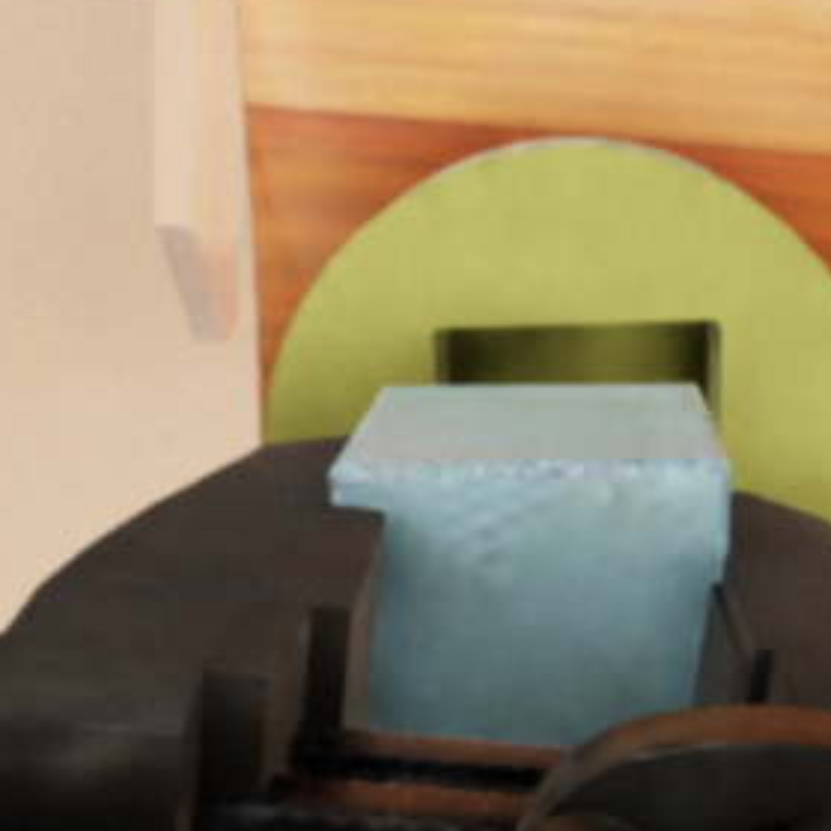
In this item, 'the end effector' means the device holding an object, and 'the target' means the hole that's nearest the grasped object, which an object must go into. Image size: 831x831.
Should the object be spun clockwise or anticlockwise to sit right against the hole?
anticlockwise
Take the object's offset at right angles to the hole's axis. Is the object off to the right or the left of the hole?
It's off to the left.
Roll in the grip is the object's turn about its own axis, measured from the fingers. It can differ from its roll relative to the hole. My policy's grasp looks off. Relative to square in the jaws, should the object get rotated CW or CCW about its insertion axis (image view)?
CW
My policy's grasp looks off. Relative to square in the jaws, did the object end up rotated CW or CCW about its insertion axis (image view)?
CCW
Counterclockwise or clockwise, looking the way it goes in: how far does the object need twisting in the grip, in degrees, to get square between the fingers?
clockwise, 7 degrees
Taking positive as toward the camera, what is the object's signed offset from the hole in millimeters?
+0.8 mm
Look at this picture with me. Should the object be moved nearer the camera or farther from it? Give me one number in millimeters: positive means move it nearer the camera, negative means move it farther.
-0.8 mm
